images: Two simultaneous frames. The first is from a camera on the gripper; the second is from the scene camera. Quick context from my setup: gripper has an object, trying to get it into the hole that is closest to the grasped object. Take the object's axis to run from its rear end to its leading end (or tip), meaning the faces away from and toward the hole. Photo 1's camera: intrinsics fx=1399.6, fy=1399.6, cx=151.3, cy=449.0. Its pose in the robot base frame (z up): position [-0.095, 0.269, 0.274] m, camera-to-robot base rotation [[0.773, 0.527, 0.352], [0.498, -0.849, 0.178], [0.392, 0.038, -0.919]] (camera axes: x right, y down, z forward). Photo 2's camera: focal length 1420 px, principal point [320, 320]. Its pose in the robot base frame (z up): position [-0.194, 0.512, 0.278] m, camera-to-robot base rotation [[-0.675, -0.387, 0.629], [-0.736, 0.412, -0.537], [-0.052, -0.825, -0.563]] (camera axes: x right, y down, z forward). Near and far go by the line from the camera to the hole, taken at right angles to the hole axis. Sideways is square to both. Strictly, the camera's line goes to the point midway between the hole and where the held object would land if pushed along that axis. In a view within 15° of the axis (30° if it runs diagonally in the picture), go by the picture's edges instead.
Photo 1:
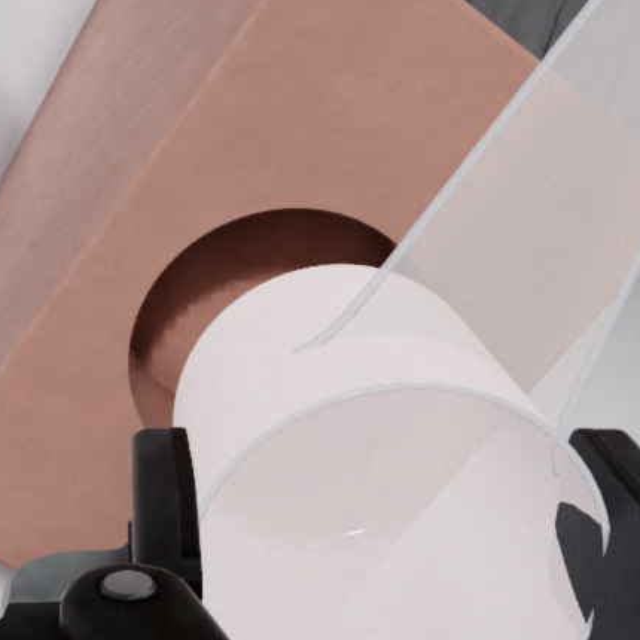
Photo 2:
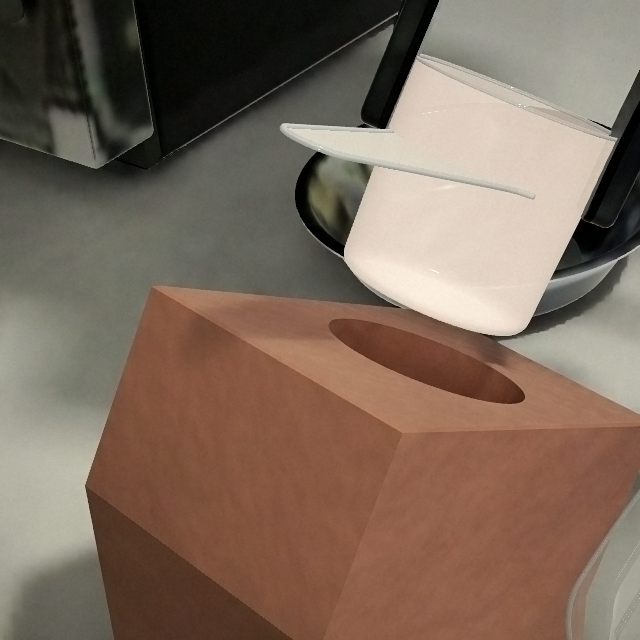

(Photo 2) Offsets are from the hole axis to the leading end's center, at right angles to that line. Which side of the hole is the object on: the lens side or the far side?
the far side
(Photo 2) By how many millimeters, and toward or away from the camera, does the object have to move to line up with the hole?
1.3 mm toward the camera.
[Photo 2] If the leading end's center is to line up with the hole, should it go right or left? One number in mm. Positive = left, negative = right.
-4.0
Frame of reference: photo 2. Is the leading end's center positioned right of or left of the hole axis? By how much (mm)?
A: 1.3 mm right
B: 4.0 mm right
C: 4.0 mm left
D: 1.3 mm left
C
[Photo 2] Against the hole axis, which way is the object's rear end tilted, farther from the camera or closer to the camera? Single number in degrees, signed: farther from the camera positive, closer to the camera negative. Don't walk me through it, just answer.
-2.4
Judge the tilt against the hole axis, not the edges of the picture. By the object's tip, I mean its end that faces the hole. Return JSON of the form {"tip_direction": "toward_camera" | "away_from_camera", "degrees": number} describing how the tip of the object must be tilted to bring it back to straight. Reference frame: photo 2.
{"tip_direction": "toward_camera", "degrees": 2.4}
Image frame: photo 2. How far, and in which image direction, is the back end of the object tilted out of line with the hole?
2.3° to the right
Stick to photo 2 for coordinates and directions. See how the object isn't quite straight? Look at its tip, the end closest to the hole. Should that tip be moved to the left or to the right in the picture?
Right
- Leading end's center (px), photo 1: [327, 407]
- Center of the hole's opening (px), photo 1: [285, 359]
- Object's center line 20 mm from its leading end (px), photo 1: [352, 470]
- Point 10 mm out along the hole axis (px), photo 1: [296, 388]
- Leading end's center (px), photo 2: [431, 297]
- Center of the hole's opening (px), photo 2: [426, 359]
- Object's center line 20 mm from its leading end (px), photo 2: [466, 215]
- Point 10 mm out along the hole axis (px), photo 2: [442, 318]
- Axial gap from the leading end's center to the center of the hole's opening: 13.4 mm
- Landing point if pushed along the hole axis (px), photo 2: [410, 351]
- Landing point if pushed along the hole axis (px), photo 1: [310, 368]
